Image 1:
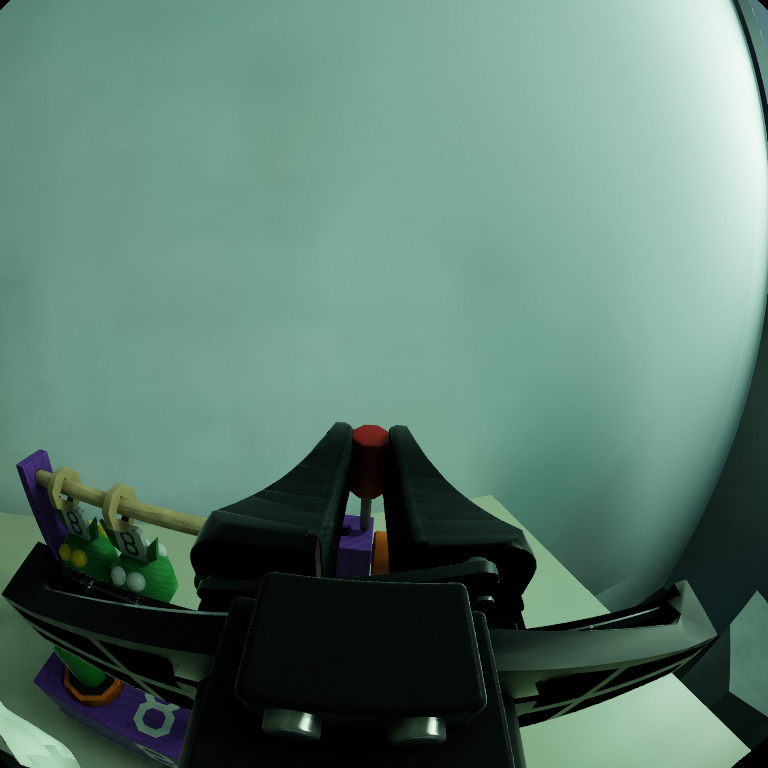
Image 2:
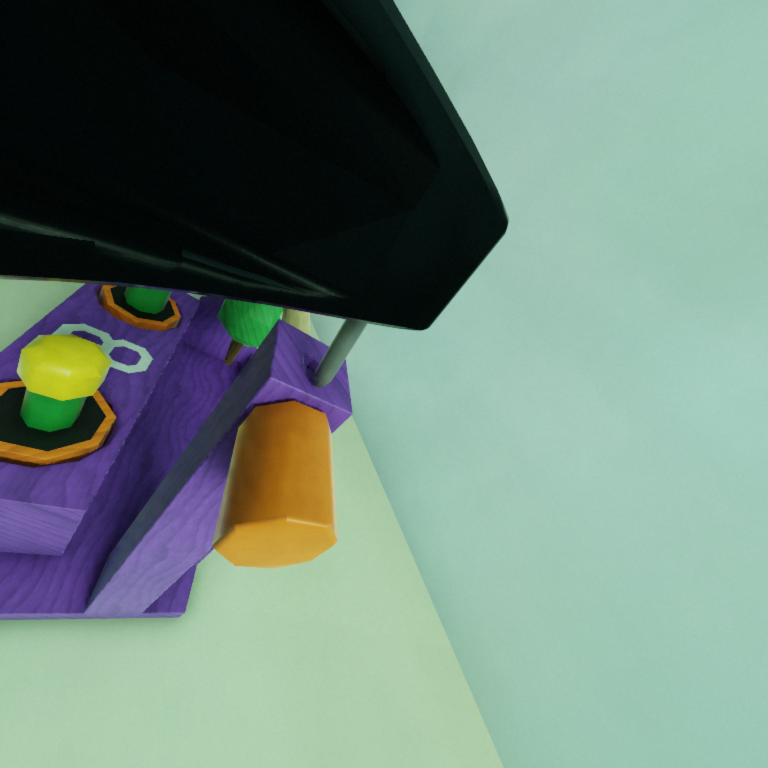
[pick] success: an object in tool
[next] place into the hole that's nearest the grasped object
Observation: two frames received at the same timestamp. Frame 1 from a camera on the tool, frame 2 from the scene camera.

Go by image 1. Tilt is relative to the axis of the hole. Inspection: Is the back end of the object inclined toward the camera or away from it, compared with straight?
The back end is inclined 9° toward the camera.
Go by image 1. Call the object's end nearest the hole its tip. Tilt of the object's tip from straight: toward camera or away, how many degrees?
Away, 9°
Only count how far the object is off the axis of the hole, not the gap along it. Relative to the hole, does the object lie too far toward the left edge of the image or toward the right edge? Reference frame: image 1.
It lies too far toward the right edge.
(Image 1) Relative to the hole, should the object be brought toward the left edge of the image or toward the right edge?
It should be brought toward the left edge.
